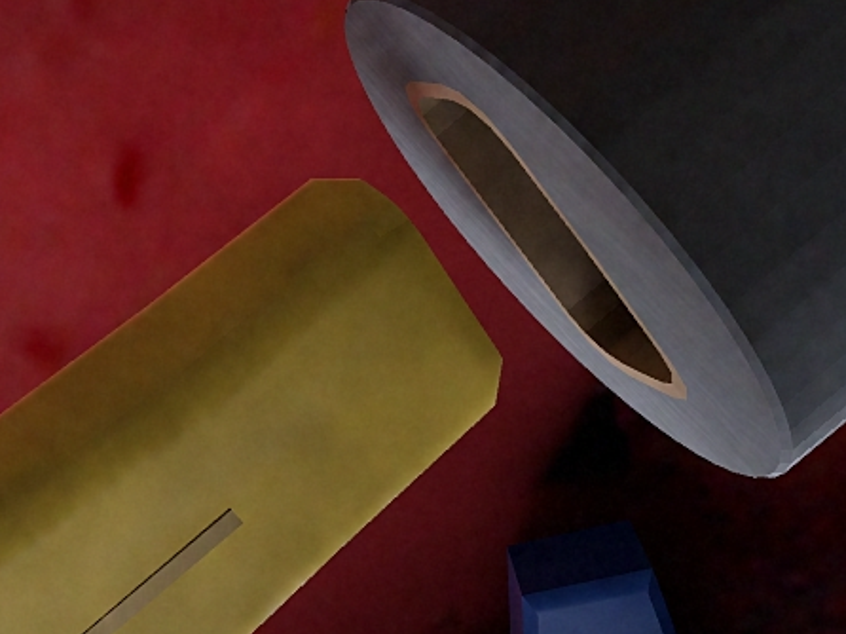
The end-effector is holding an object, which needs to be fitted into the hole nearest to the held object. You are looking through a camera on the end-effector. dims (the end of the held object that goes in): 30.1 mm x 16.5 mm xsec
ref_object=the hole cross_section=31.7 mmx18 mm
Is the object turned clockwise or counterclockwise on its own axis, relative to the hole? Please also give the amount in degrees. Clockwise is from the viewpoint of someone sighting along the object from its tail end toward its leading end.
Clockwise, 19°

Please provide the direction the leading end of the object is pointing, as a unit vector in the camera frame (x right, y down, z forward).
[0.77, -0.64, 0.02]

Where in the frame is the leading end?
(431, 271)

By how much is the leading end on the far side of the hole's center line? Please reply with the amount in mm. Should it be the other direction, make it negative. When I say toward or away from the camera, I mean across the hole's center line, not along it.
5

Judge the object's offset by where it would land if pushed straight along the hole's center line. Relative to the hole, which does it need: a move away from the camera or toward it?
toward

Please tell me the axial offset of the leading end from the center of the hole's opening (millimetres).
8 mm

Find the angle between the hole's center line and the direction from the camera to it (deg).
77°

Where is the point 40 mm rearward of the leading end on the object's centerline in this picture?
(94, 553)

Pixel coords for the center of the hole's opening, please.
(542, 239)

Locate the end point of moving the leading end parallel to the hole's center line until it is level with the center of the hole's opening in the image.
(502, 213)

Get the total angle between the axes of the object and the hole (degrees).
0°

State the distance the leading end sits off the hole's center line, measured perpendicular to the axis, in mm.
6 mm
